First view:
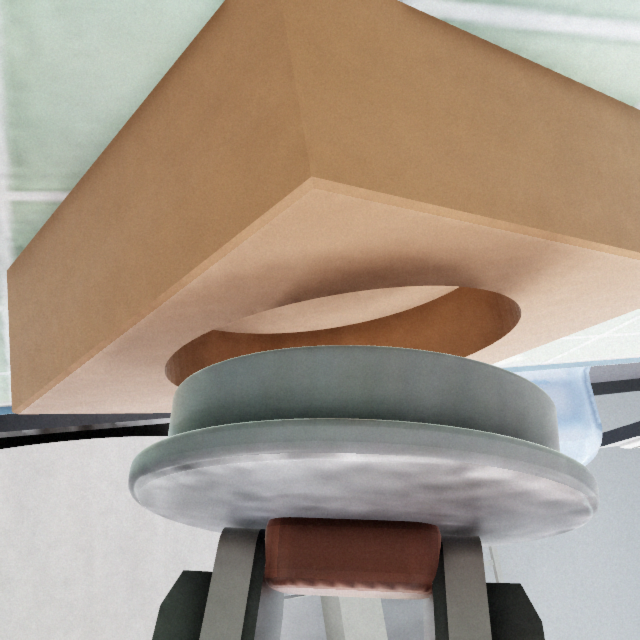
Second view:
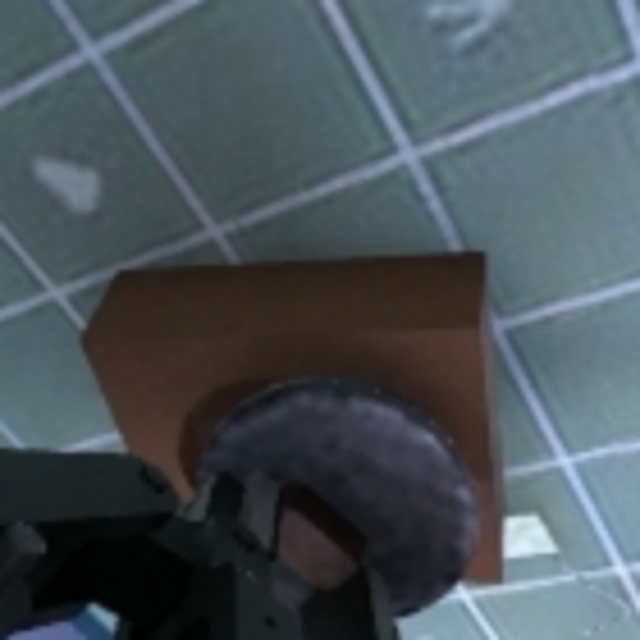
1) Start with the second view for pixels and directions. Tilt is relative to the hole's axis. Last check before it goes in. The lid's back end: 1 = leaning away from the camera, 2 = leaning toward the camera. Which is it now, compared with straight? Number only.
2

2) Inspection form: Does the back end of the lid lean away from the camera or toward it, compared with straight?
The back end leans 12° toward the camera.

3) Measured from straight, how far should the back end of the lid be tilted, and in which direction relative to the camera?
12°, away from the camera

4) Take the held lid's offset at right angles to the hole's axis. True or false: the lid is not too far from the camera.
True

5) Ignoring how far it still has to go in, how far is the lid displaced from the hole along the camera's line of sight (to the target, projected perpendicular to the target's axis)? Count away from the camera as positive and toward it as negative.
-18.6 mm

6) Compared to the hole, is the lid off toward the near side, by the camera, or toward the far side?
Toward the near side, 18.6 mm.

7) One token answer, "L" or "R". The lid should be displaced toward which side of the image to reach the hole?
L

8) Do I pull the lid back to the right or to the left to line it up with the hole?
left

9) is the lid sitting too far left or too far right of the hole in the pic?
too far right

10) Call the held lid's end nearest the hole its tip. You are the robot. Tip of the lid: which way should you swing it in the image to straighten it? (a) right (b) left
b

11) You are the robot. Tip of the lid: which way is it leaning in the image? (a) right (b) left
a

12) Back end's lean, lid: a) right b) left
b
